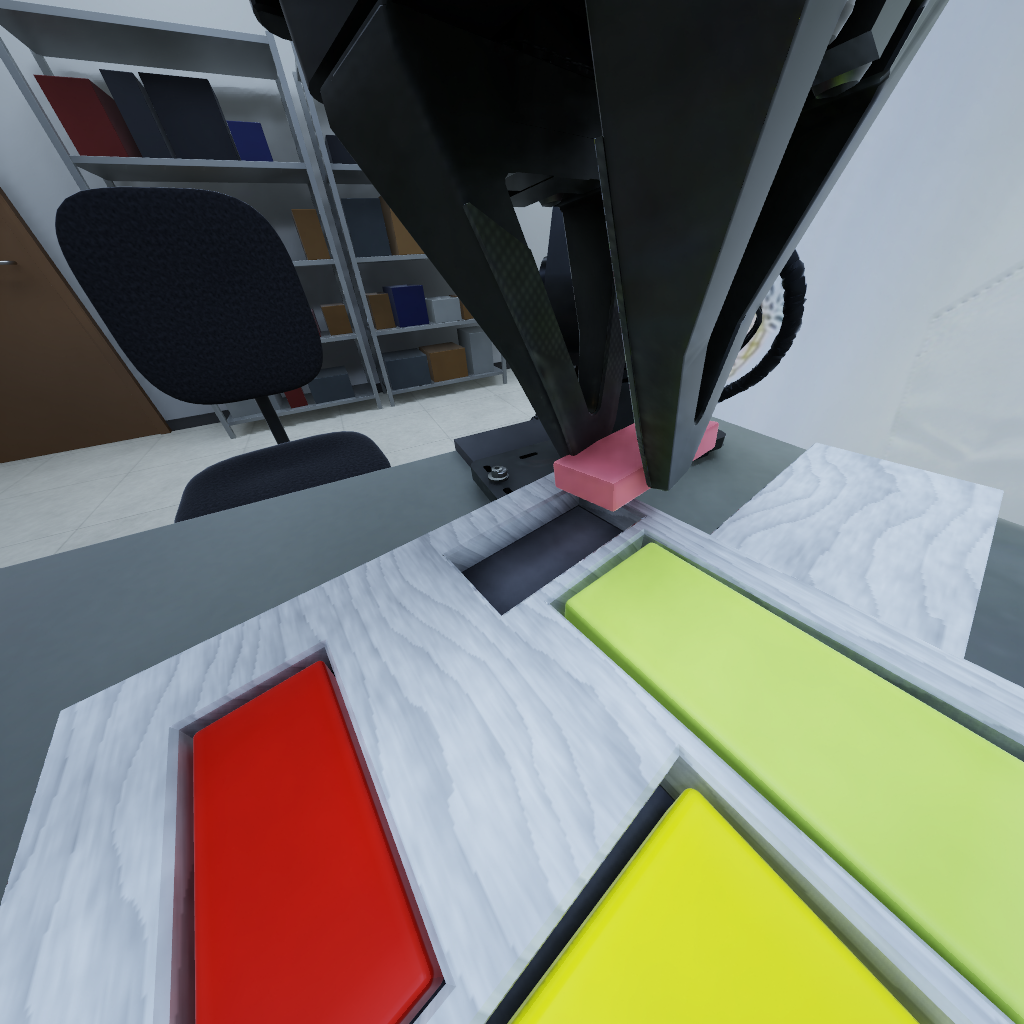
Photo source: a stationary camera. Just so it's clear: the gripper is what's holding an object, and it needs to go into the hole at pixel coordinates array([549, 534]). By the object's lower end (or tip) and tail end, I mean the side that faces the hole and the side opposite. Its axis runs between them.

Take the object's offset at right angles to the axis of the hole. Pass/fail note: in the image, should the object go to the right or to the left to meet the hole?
To the left
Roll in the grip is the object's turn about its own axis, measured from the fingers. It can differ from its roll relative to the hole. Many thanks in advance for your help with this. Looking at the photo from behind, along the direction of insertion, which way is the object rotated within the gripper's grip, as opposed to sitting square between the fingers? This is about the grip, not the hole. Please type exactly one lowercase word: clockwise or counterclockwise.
clockwise
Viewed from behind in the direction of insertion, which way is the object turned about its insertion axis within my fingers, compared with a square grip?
Clockwise
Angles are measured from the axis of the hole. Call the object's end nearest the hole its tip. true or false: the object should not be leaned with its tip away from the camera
false
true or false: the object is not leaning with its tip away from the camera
true
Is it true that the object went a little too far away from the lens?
Yes
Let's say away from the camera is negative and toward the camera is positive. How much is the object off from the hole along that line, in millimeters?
-23.1 mm
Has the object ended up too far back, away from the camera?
Yes
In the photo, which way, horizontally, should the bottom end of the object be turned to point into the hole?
Left
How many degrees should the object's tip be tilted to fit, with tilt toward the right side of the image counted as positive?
-6°
